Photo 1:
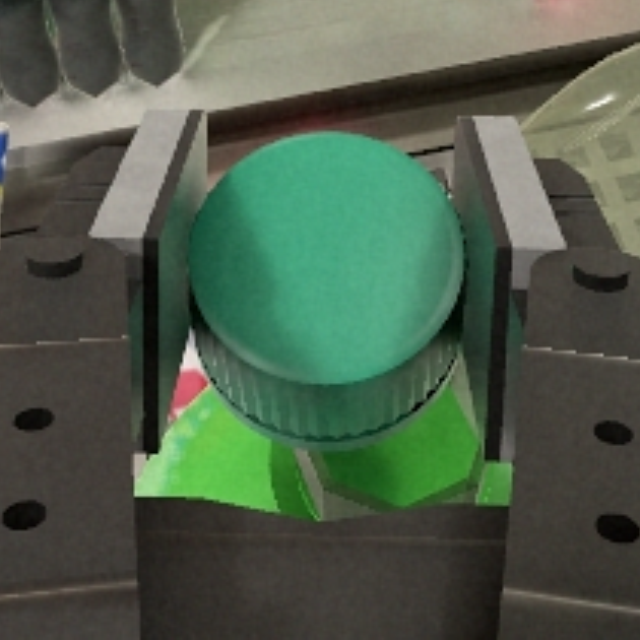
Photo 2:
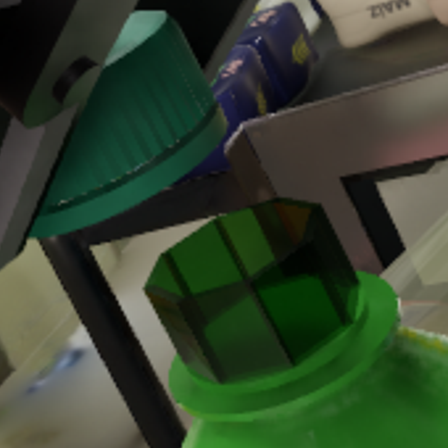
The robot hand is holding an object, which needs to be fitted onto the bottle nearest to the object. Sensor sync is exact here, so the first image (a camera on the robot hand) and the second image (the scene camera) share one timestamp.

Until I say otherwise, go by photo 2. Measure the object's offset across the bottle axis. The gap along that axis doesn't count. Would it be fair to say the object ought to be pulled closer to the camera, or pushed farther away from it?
pushed
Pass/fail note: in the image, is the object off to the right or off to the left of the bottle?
Off to the left
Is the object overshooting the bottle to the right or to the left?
left
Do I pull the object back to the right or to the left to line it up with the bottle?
right
